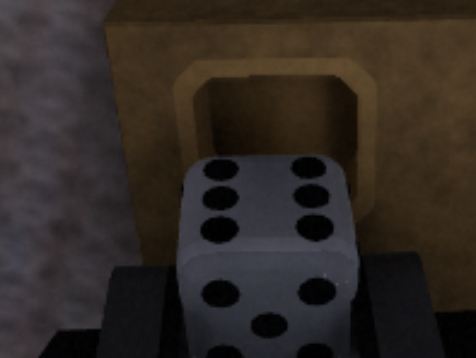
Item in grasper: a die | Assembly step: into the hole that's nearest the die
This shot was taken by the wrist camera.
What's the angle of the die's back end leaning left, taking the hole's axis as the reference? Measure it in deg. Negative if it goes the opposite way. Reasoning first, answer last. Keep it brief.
Leading end at [264, 205]
10 mm back along its center line: [267, 279]
If it were straight, that would be at [255, 271]
The difference has a component of 13.5 px right
At about 11.31 px/mm, that's 13.5 / 11.31 = 1.2 mm
Its back end leans asin(1.2 / 10) = 7° that way, so its leading end points left
Answer: -7
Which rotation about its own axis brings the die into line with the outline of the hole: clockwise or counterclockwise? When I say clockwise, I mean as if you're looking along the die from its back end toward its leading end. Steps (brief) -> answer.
Across its leading end, its midline runs from [190, 207] to [339, 203]
Matched to the hole, that would run from [190, 209] to [339, 201]
So it's rolled about 3° clockwise
Answer: counterclockwise
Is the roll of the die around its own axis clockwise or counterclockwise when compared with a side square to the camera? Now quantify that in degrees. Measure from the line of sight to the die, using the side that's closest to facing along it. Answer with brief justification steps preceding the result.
Across its leading end, its midline runs from [190, 207] to [339, 203]
Square to the camera, that would run from [190, 208] to [339, 202]
So it's rolled about 1° clockwise
Answer: 1° clockwise
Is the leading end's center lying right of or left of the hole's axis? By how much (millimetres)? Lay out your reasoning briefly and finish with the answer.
Leading end at [264, 205], hole at [276, 147]
Gap along the axis ≈ 10.8 mm
Pushed straight in, it lands at [273, 148]
Its miss has a component of 3.4 px left
Scale that way ≈ 9.17 px/mm
Offset = 3.4 / 9.17 = 0.4 mm
Answer: 0.4 mm left
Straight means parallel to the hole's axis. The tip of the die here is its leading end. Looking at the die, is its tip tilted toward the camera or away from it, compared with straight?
toward
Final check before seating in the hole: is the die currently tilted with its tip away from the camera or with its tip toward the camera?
It is tilted with its tip 5° toward the camera.
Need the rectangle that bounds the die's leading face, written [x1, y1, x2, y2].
[185, 144, 342, 260]
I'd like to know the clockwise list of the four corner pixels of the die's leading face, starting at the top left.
[185, 148], [342, 144], [336, 257], [194, 260]
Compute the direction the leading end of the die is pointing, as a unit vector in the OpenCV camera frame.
[-0.01, -0.60, 0.80]
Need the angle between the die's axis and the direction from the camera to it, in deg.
41
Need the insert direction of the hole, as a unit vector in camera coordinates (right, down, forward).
[0.10, -0.52, 0.85]
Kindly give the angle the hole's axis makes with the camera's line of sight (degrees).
32
